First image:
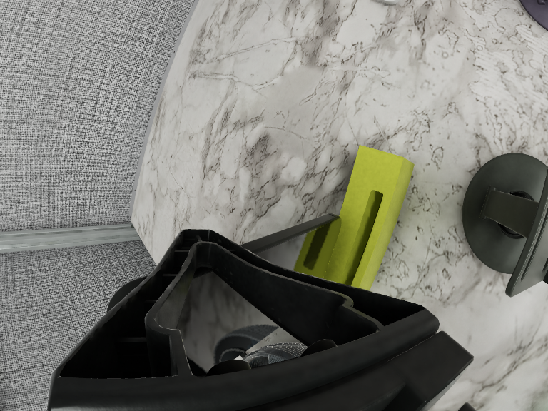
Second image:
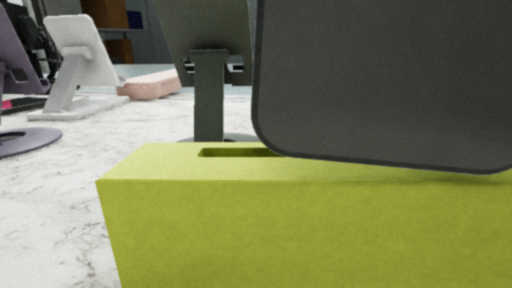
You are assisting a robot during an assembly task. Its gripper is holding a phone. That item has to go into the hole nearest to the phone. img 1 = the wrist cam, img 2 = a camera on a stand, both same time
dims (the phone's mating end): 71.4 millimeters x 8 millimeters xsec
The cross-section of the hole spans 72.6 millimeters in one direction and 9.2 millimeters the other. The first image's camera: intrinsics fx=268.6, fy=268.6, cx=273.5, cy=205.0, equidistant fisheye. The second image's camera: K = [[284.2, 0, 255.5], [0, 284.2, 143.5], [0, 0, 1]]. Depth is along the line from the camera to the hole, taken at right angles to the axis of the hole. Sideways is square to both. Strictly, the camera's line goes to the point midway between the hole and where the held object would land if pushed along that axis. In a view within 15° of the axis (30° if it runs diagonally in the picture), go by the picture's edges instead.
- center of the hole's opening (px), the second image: [301, 152]
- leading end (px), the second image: [377, 162]
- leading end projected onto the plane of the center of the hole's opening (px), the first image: [328, 256]
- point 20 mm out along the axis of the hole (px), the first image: [348, 247]
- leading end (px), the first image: [325, 257]
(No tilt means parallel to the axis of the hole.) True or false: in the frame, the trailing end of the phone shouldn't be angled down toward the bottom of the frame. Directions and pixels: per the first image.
True
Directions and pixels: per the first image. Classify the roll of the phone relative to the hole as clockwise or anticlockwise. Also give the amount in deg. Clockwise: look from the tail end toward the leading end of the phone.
clockwise, 2 deg
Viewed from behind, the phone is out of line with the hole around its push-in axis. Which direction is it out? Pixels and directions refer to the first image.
Clockwise
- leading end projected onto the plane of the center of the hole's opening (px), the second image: [375, 177]
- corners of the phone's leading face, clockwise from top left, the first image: [333, 218], [343, 222], [318, 292], [310, 287]
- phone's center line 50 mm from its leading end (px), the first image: [284, 283]
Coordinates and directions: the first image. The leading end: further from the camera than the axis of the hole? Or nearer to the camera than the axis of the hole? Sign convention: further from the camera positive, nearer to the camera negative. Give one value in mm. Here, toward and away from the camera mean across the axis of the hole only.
27.0
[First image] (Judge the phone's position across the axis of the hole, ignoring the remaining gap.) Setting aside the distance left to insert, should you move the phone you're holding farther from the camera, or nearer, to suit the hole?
Nearer
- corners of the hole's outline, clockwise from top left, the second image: [202, 147], [404, 147], [416, 157], [195, 157]
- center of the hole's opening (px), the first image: [360, 242]
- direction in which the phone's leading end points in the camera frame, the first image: [0.61, -0.14, 0.78]
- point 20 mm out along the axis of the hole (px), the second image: [303, 94]
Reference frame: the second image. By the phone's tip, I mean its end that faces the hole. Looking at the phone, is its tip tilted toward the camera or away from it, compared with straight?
toward
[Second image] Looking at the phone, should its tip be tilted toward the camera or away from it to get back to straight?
away
